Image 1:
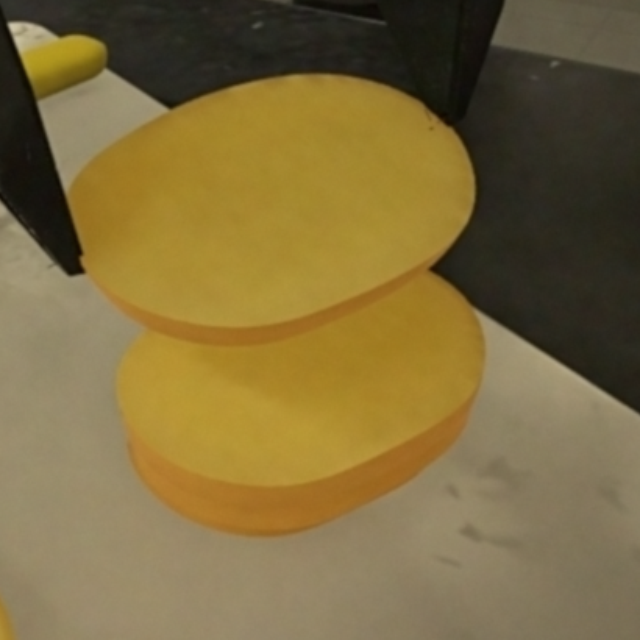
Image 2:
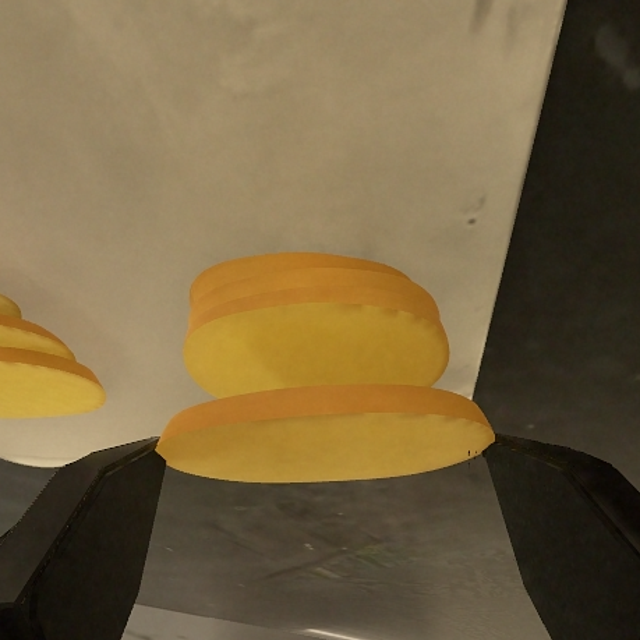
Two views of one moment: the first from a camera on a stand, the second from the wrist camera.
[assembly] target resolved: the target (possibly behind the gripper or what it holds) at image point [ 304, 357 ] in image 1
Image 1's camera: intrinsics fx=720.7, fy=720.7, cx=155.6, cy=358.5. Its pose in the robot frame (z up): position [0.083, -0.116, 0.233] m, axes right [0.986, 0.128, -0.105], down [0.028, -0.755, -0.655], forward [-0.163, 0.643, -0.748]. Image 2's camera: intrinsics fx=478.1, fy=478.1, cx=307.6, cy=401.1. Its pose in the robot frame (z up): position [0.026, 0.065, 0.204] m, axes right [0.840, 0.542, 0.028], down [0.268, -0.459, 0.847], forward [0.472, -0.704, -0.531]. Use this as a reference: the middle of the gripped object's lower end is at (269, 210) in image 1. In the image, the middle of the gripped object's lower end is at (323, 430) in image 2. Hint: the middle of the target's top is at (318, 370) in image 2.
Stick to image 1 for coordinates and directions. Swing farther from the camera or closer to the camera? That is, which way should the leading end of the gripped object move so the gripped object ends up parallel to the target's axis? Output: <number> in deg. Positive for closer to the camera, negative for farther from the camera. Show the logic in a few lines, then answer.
If it were straight, the gripped object would be seen about 52° from end-on
It's seen about 45° from end-on
Its tail end leans 52 - 45 = 7° closer to the camera, so its leading end points farther from the camera
=> 7

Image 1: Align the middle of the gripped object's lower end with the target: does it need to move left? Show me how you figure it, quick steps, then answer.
Leading end at (269, 210), target at (304, 357)
Gap along the axis ≈ 26.2 mm
Pushed straight on, it lands at (267, 314)
Its miss has a component of 38.3 px left
Scale that way ≈ 5.14 px/mm
Offset = 38.3 / 5.14 = 7.5 mm
=> No

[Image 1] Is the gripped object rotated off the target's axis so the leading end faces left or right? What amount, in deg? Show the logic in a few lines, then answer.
Leading end at (269, 210)
10 mm back along its center line: (276, 167)
If it were straight, that would be at (270, 161)
The difference has a component of 6.6 px right
At about 6.13 px/mm, that's 6.6 / 6.13 = 1.1 mm
Its tail end leans asin(1.1 / 10) = 6° that way, so its leading end points left
=> 6° left

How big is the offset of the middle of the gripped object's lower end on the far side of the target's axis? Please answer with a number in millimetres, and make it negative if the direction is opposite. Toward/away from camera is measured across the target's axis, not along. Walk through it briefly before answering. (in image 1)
Image 1: leading end at (269, 210), target at (304, 357)
Image 2: leading end at (323, 430), target at (318, 370)
Let g be the gap along the axis, d the offset away from image 1's camera, and s the offset to the right in image 1
s ≈ -7.5 mm
In image 1 it looks 25.4 mm out along the axis: 0.66 g + 0.75 d + 0.03 s = 25.4
In image 2 it looks 13.5 mm out along the axis: 0.81 g - 0.47 d + 0.35 s = 13.5
Solving: g = 26.3 mm, d = 11.0 mm
=> 11.0

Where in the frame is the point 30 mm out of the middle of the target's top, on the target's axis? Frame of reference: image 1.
(313, 234)

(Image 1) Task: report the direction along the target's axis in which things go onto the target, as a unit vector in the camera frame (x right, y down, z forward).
[0.11, 0.66, 0.75]

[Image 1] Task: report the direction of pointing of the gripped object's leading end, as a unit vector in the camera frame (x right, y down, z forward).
[0.02, 0.54, 0.84]

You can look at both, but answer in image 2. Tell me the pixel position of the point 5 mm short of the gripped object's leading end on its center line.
(325, 452)

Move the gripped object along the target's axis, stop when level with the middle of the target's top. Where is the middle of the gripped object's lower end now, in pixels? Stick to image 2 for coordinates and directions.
(319, 340)

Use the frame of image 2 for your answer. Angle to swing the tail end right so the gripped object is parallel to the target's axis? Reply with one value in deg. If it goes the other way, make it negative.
0
